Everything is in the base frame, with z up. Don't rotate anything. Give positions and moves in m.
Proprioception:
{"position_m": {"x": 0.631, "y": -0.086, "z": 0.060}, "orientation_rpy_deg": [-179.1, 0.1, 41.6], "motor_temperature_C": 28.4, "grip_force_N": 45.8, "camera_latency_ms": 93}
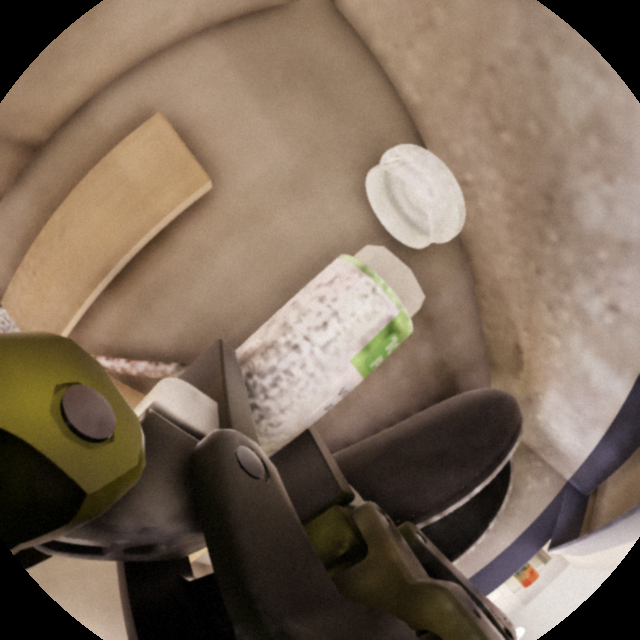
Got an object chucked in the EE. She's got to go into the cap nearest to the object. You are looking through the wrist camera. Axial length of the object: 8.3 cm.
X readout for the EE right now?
0.631 m
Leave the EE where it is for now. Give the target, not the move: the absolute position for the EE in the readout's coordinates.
{"x": 0.631, "y": -0.086, "z": 0.060}
